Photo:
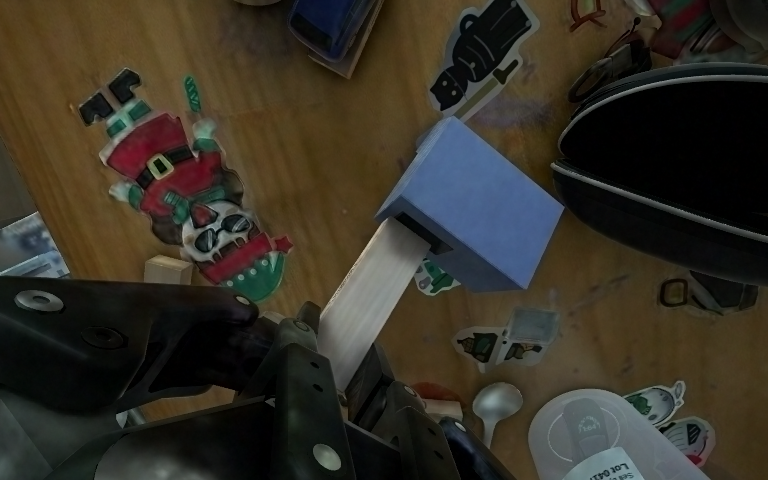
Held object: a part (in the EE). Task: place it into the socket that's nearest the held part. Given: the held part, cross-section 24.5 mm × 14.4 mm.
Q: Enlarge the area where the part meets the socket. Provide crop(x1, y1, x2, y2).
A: crop(270, 190, 510, 430)
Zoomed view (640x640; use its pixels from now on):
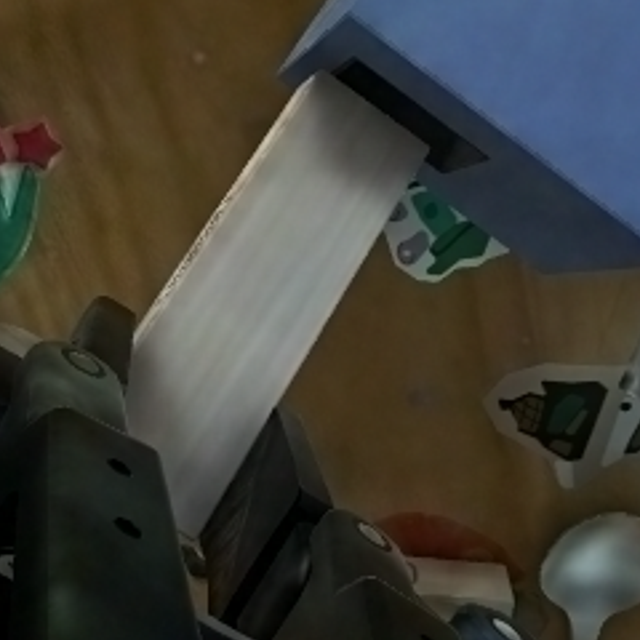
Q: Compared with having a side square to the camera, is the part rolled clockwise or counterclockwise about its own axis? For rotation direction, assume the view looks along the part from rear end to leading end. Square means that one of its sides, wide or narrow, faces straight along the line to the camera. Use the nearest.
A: Clockwise
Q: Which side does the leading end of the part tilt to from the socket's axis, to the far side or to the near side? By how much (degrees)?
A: Near side, 1°
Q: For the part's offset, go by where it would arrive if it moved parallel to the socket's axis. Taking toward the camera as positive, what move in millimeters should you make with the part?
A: 4.7 mm
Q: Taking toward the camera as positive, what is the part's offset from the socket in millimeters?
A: -4.7 mm
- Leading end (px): (364, 115)
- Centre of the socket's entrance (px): (401, 118)
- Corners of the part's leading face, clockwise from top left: (299, 85), (321, 66), (432, 146), (402, 160)
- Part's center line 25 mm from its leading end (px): (292, 228)
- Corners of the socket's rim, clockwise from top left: (323, 84), (357, 60), (484, 156), (439, 170)
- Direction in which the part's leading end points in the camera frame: [0.52, -0.79, 0.31]
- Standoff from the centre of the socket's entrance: 1.3 mm
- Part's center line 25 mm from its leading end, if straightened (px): (292, 227)
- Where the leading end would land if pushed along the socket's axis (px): (367, 109)
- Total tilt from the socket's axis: 1°
